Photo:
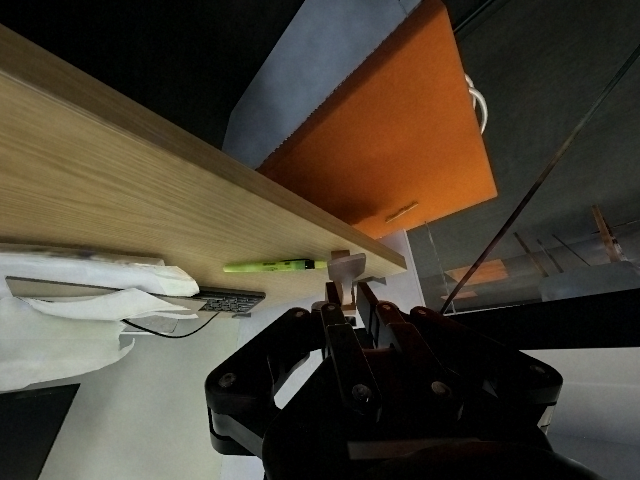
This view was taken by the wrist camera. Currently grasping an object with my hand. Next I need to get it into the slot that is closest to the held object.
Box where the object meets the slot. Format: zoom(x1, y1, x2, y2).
zoom(300, 240, 400, 340)
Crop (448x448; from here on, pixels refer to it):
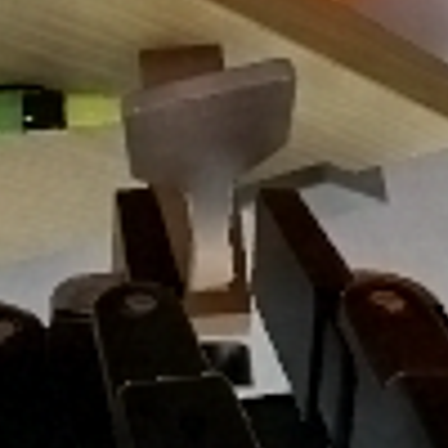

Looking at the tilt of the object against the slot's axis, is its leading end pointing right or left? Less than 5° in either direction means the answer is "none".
none

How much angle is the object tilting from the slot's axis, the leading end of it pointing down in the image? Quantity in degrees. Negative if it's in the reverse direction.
-1

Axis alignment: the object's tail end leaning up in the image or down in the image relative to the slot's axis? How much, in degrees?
down, 1°

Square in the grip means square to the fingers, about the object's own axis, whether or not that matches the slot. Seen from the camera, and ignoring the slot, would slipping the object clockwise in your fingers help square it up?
Yes

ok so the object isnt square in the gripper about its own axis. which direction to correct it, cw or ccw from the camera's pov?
cw

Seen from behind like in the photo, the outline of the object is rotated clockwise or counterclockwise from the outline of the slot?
counterclockwise

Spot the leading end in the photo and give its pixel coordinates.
x=211, y=280

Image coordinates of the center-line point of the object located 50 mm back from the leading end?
x=210, y=243

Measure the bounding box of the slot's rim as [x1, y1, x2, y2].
[185, 275, 231, 292]

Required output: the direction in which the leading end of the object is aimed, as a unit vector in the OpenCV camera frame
[0.12, 0.43, 0.89]

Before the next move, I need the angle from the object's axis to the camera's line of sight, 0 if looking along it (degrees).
9°

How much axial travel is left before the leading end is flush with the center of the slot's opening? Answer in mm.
Unclear when looking along the axis: about 5 to 32 mm. A side view would help.

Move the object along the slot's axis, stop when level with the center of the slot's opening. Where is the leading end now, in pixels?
x=211, y=286
